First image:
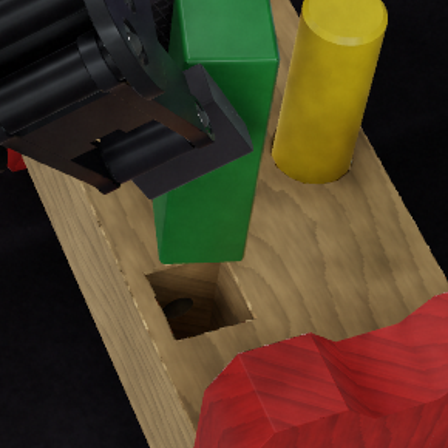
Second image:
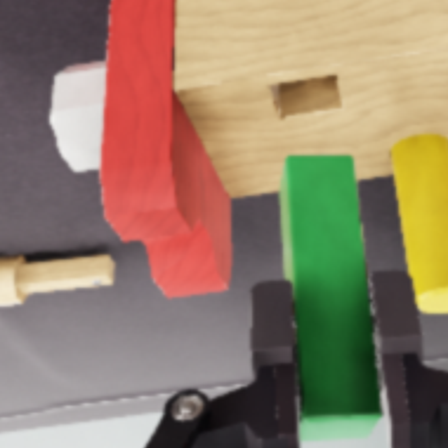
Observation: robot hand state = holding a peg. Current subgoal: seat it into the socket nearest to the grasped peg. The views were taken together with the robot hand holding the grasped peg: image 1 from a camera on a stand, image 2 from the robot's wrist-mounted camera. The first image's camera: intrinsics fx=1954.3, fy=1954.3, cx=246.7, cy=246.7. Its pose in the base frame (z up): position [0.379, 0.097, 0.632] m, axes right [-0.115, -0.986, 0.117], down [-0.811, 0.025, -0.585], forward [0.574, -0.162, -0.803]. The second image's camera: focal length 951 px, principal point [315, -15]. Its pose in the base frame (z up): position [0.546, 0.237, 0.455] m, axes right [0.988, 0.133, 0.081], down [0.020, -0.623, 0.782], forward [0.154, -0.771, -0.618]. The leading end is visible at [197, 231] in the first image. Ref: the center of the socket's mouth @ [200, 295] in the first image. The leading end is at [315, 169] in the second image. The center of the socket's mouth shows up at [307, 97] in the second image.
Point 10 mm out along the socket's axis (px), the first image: [205, 264]
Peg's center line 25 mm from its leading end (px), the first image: [210, 142]
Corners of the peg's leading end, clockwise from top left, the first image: [151, 198], [234, 195], [244, 264], [159, 267]
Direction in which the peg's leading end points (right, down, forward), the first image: [-0.11, 0.58, 0.81]
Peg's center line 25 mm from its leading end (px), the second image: [325, 278]
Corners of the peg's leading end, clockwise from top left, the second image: [285, 152], [354, 152], [343, 184], [278, 185]
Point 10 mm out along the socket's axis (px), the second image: [310, 135]
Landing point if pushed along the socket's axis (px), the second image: [308, 92]
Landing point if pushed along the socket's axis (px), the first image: [187, 295]
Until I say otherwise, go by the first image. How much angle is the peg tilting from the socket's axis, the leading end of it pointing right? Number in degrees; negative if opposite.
1
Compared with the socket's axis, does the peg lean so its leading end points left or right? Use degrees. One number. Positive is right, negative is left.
1
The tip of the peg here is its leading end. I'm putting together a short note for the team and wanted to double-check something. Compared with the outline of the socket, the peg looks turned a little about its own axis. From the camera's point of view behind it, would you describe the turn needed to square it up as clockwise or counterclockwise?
Counterclockwise
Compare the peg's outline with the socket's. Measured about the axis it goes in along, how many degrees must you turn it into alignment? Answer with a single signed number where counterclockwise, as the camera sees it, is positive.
+16 degrees
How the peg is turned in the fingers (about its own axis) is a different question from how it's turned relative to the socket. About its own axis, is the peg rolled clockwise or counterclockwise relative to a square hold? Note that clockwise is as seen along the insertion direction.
Clockwise
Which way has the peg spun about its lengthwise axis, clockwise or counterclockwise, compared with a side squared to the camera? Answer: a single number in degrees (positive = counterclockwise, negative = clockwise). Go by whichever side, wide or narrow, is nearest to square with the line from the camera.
13
